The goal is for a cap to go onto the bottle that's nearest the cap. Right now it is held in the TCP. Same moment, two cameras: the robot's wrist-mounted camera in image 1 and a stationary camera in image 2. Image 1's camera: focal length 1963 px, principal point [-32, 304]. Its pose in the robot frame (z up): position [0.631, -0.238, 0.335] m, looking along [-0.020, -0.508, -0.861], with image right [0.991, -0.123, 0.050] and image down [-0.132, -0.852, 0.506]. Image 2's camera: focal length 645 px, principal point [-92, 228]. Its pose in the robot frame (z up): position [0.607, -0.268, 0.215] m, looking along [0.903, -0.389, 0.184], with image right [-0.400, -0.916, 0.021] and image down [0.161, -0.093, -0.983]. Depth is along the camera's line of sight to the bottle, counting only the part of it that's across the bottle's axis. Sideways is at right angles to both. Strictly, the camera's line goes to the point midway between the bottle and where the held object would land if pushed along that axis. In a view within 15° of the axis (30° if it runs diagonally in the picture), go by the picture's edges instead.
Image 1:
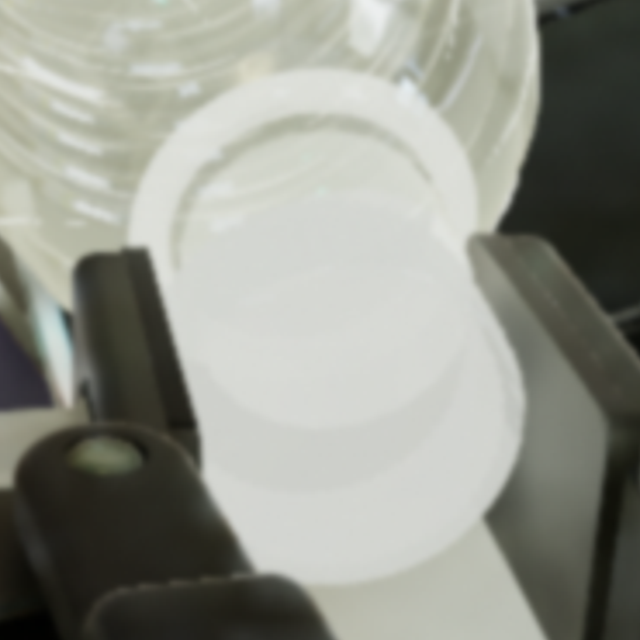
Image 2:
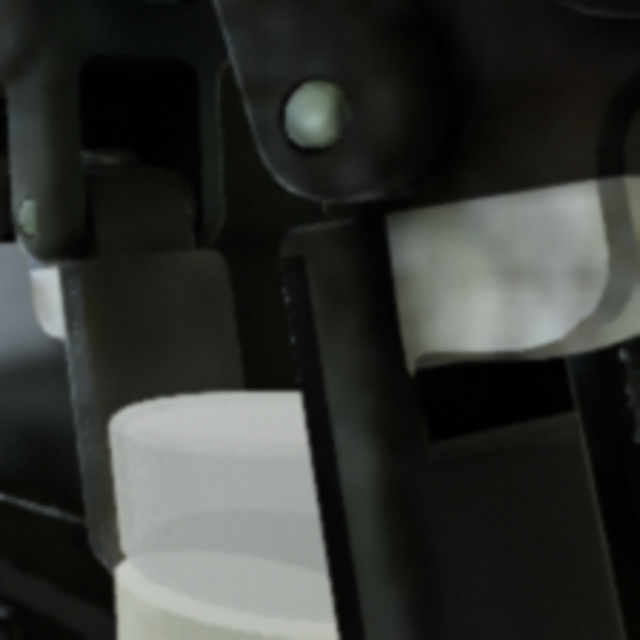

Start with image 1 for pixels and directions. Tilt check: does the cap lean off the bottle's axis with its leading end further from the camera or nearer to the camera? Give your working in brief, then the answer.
If it were straight, the cap would be seen about 34° from end-on
It's seen about 27° from end-on
Its rear end leans 34 - 27 = 7° nearer to the camera, so its leading end points further from the camera
Answer: further
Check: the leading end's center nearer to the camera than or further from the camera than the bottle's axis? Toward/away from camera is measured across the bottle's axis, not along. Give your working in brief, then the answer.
Image 1: leading end at [313, 359], bottle at [336, 313]
Image 2: leading end at [275, 551], bottle at [240, 586]
Let g be the gap along the axis, d the offset away from image 1's camera, and s the offset to the right in image 1
s ≈ -3.2 mm
In image 1 it looks 2.9 mm out along the axis: 0.55 g + 0.83 d + 0.01 s = 2.9
In image 2 it looks 3.6 mm out along the axis: 0.96 g + 0.25 d + 0.12 s = 3.6
Solving: g = 3.9 mm, d = 0.9 mm
Answer: further
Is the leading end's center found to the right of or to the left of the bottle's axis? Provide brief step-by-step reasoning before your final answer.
Leading end at [313, 359], bottle at [336, 313]
Gap along the axis ≈ 3.9 mm
Pushed straight on, it lands at [304, 335]
Its miss has a component of 37.9 px to the left
Scale that way ≈ 11.82 px/mm
Offset = 37.9 / 11.82 = 3.2 mm
Answer: left
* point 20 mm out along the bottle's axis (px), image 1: [391, 446]
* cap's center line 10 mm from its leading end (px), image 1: [336, 412]
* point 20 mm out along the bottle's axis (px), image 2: [226, 382]
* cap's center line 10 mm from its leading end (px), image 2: [259, 446]
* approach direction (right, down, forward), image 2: [-0.02, 0.98, -0.18]
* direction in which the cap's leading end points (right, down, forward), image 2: [0.09, 0.99, -0.12]
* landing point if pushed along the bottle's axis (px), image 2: [278, 593]
